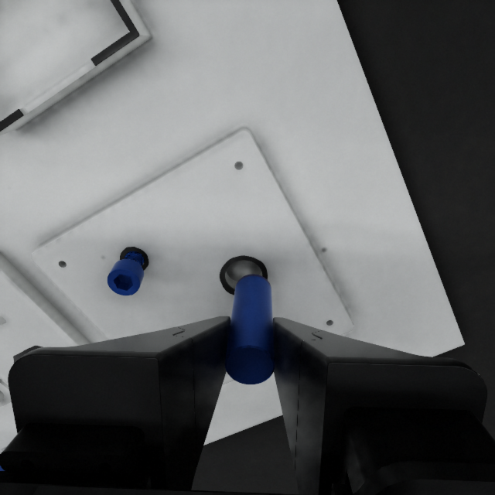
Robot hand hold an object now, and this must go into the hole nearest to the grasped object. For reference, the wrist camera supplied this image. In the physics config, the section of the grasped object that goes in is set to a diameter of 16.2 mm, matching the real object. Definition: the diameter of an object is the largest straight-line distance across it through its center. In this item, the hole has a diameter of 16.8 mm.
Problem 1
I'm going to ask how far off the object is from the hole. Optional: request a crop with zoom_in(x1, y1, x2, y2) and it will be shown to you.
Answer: zoom_in(120, 220, 320, 420)
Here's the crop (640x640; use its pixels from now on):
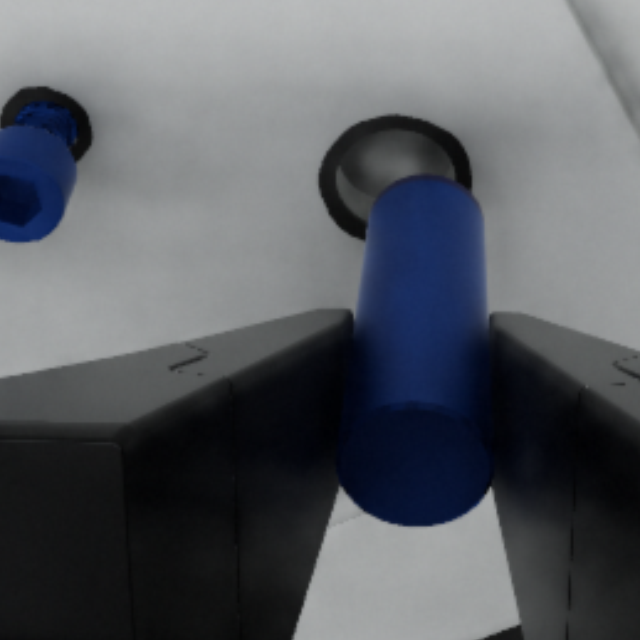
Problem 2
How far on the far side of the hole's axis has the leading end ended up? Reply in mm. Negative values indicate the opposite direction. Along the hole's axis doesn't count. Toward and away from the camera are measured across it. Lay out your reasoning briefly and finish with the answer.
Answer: Leading end at (426, 223), hole at (395, 181)
Gap along the axis ≈ 6.7 mm
Pushed straight in, it lands at (424, 197)
Its miss has a component of 17.1 px away from the camera
Scale that way ≈ 5.88 px/mm
Offset = 17.1 / 5.88 = 2.9 mm
Answer: 2.9
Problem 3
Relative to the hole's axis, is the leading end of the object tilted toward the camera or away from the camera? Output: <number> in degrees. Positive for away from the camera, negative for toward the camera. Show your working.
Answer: If it were straight, the object would be seen about 34° from end-on
It's seen about 30° from end-on
Its back end leans 34 - 30 = 4° toward the camera, so its leading end points away from the camera
Answer: 4
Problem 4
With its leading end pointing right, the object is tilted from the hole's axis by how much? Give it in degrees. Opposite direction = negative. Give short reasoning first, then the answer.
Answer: Leading end at (426, 223)
30 mm back along its center line: (420, 353)
If it were straight, that would be at (435, 369)
The difference has a component of 14.4 px left
At about 8.57 px/mm, that's 14.4 / 8.57 = 1.7 mm
Its back end leans asin(1.7 / 30) = 3° that way, so its leading end points right
Answer: 3
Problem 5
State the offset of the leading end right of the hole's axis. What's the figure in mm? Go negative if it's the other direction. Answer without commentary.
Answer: 4.1
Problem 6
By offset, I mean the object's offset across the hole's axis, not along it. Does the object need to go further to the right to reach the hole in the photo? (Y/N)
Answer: N
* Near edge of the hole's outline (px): (393, 129)
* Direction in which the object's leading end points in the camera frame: [0.04, -0.40, 0.92]
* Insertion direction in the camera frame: [-0.02, -0.47, 0.88]
